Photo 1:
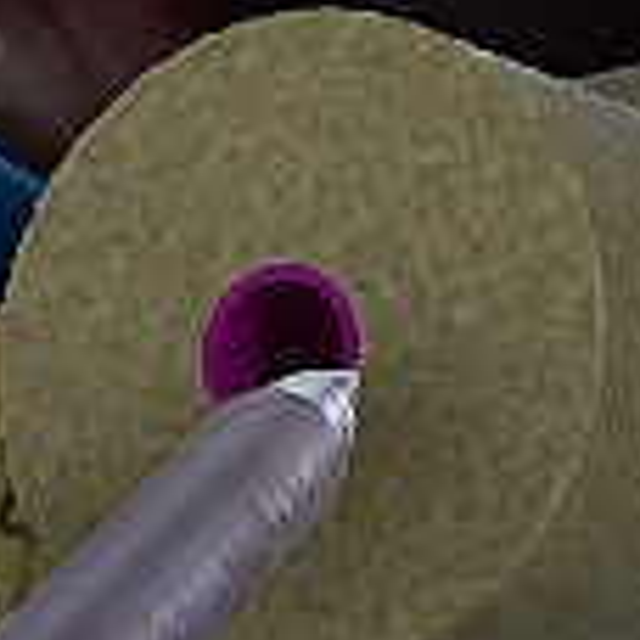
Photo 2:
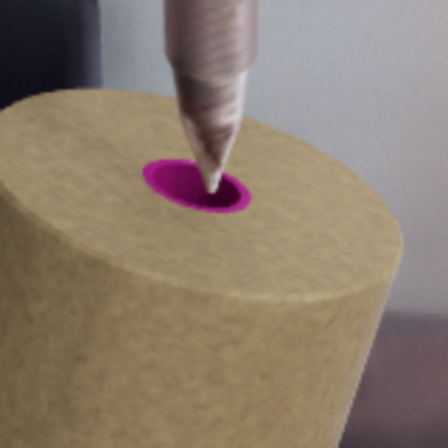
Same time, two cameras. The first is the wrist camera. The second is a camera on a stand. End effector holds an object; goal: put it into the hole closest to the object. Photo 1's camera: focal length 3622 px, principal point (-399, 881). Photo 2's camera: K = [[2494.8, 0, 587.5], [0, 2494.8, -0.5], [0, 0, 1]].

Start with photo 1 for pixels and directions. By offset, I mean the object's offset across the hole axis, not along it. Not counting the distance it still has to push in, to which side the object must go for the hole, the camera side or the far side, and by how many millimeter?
To the far side, 7.9 mm.

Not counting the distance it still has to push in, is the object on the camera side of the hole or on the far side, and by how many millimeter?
On the camera side, 7.9 mm.

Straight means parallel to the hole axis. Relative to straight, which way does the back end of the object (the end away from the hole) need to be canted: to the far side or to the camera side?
Far side

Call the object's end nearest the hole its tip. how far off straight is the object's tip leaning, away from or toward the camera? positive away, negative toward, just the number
+17°

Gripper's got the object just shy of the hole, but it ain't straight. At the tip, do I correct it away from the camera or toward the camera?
Toward

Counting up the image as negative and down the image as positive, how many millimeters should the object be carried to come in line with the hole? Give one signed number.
-0.7 mm

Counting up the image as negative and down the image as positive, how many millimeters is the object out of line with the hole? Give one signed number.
+0.7 mm

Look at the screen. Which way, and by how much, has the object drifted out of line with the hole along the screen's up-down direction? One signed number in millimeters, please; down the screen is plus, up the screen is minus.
+0.7 mm

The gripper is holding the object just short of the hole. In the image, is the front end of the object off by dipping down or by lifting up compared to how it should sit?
up

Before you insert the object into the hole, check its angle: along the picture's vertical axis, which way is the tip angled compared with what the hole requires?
Up
